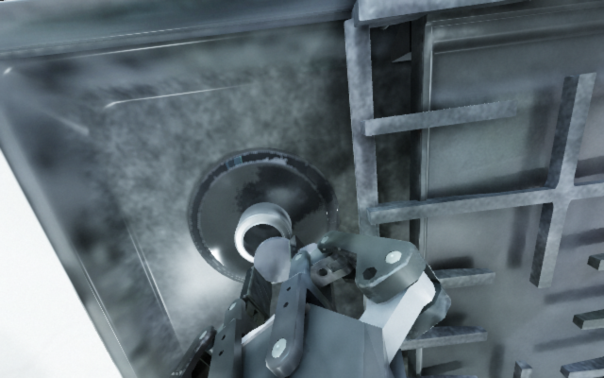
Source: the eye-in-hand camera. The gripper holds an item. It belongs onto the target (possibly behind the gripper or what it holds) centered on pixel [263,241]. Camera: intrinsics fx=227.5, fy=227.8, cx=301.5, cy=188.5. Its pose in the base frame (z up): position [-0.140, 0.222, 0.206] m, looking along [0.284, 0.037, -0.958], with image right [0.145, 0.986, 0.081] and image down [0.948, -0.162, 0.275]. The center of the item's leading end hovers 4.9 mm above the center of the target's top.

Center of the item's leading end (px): [277, 257]
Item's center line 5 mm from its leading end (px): [277, 260]
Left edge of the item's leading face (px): [254, 256]
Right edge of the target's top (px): [284, 243]
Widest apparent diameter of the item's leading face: 45 px
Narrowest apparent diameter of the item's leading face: 42 px
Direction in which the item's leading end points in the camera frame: [-0.10, -0.15, 0.98]
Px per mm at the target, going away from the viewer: 1.2
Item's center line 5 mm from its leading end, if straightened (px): [277, 261]
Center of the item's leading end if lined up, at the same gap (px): [262, 244]
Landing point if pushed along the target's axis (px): [277, 254]
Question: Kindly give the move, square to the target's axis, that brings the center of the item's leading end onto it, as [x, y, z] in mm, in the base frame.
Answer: [-13.3, -8.9, 0.0]
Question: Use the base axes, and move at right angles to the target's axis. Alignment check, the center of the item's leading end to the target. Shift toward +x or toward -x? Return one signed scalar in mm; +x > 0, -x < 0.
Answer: -13.3
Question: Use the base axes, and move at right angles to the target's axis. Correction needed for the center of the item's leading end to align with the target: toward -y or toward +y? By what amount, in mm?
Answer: 8.9 mm -y
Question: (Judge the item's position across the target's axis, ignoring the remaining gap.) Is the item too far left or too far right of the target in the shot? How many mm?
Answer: Right, 12.1 mm
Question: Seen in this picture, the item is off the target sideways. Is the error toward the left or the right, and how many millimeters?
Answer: Toward the right, 12.1 mm
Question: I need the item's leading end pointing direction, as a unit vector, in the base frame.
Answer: [0.12, -0.04, -0.99]
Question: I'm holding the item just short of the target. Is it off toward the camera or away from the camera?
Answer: It's off away from the camera.
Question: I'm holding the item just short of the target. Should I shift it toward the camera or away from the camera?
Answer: I should shift it toward the camera.
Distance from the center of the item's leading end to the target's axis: 16.0 mm
